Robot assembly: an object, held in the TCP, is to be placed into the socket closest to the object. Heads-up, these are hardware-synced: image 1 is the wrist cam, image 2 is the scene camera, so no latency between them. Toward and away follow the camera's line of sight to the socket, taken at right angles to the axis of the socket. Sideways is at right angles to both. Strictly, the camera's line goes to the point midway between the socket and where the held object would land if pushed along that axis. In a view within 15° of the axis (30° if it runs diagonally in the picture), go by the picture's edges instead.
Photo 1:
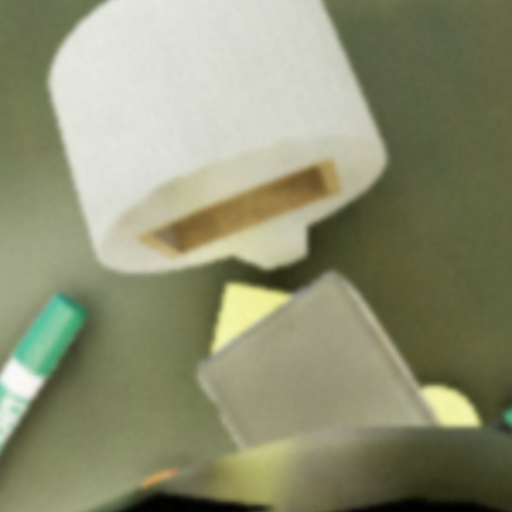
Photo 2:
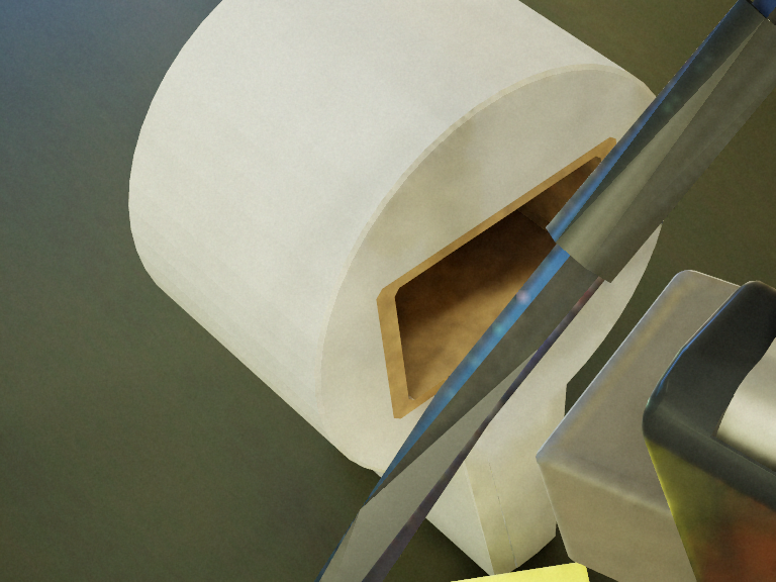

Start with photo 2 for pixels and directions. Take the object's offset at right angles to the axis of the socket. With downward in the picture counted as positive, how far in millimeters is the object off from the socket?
+5.4 mm
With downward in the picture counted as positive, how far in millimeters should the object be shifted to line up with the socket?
-5.4 mm
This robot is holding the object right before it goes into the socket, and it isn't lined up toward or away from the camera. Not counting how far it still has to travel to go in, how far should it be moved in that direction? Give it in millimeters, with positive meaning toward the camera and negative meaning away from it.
+3.5 mm
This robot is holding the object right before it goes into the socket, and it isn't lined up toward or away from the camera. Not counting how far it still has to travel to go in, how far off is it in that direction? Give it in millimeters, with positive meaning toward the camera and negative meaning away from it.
-3.5 mm
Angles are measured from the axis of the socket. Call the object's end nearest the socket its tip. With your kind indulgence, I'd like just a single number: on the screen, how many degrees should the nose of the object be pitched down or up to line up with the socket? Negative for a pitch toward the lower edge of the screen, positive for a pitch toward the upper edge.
+15°
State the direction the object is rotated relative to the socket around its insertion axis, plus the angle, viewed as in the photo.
counterclockwise, 6°
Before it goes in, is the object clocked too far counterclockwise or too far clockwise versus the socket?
counterclockwise
